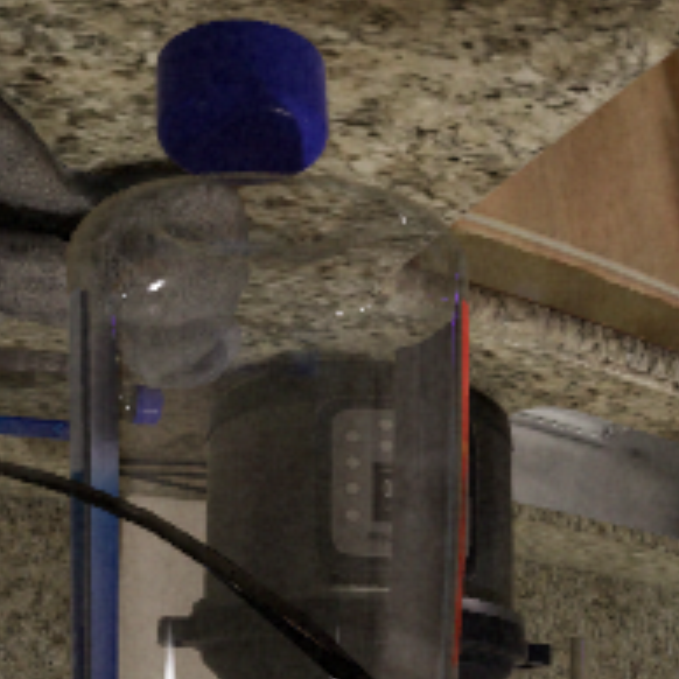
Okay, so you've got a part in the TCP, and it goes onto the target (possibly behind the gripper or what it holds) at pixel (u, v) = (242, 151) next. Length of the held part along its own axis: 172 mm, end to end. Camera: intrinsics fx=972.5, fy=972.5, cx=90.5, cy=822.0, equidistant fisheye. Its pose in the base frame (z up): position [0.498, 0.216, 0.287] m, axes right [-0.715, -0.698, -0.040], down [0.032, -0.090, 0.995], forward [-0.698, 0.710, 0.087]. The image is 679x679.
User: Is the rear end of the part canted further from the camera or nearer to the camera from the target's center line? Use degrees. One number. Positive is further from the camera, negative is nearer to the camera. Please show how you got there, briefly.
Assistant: If it were straight, the part would be seen about 59° from end-on
It's seen about 73° from end-on
Its rear end leans 73 - 59 = 14° further from the camera, so its leading end points nearer to the camera
=> +14

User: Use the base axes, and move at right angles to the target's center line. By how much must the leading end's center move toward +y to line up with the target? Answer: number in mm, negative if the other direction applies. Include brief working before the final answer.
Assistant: Move to the right ≈ -3.1 mm, along [-0.60, -0.80, 0.00]
Move further from the camera ≈ 7.3 mm, along [-0.80, 0.60, 0.00]
y: -3.1 × -0.8 + 7.3 × 0.6 = 6.9 mm
=> +6.9

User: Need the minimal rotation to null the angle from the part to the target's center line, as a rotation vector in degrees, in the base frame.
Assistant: [8, 11, 0]

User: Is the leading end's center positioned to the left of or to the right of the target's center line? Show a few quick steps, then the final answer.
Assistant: Leading end at (262, 215), target at (242, 151)
Gap along the axis ≈ 18.6 mm
Pushed straight on, it lands at (260, 129)
Its miss has a component of 17.9 px to the right
Scale that way ≈ 5.78 px/mm
Offset = 17.9 / 5.78 = 3.1 mm
=> Right

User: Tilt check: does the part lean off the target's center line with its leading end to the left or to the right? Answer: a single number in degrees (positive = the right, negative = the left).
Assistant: 0

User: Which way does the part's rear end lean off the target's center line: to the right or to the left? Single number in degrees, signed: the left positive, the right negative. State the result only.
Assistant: 0

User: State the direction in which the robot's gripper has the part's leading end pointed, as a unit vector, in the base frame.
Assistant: [0.19, -0.14, -0.97]

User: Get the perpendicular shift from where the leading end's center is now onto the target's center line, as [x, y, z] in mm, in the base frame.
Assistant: [-4.0, 6.8, 0.0]

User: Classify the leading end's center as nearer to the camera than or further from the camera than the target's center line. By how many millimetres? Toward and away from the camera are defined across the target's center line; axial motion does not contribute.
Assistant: Nearer, 7.3 mm

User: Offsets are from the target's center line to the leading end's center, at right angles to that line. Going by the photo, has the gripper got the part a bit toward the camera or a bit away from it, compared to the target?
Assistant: A bit toward the camera, 7.3 mm.
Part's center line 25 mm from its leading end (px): (264, 358)
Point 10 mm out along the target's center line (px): (243, 195)
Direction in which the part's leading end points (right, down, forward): [-0.01, -0.95, -0.32]
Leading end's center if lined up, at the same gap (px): (243, 236)
